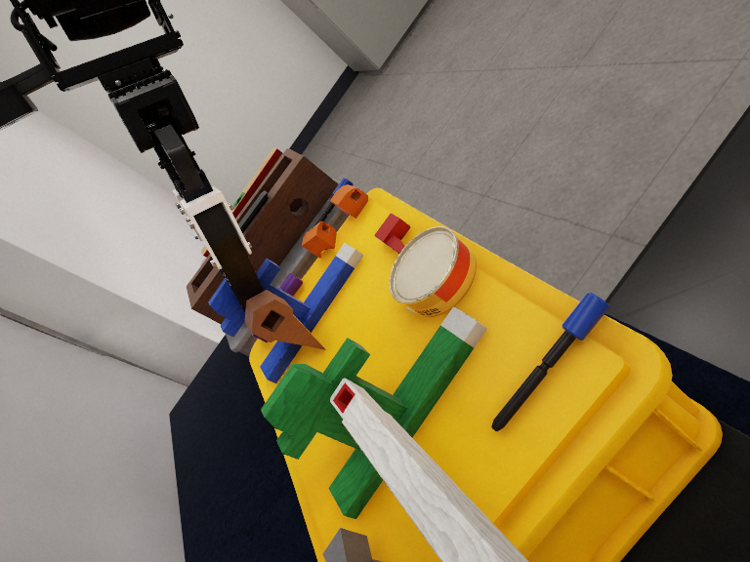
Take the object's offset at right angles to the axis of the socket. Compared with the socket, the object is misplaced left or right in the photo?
Right
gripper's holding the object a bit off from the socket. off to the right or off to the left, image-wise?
to the right
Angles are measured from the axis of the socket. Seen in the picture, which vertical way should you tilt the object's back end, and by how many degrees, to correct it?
Down, 7°
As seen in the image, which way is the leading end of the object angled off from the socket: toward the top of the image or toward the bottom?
bottom
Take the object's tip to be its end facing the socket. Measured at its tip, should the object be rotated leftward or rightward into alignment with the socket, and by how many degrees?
Leftward, 4°
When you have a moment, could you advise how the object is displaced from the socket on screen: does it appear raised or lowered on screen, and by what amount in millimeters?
Raised, 16.1 mm
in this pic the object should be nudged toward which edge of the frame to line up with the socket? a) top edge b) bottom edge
b
